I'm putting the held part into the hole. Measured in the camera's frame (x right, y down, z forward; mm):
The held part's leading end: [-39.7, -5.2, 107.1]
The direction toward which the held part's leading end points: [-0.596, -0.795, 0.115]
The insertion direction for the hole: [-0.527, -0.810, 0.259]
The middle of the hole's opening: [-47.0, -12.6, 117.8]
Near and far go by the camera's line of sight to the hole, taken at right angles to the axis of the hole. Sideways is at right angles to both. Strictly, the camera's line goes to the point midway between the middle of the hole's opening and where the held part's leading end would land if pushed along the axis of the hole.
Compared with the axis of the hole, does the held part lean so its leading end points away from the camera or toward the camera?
toward
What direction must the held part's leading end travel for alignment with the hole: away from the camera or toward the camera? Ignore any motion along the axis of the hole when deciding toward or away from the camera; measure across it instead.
away
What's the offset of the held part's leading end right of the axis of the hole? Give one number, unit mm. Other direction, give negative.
-0.3
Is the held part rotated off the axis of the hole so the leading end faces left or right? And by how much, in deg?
left, 6 degrees
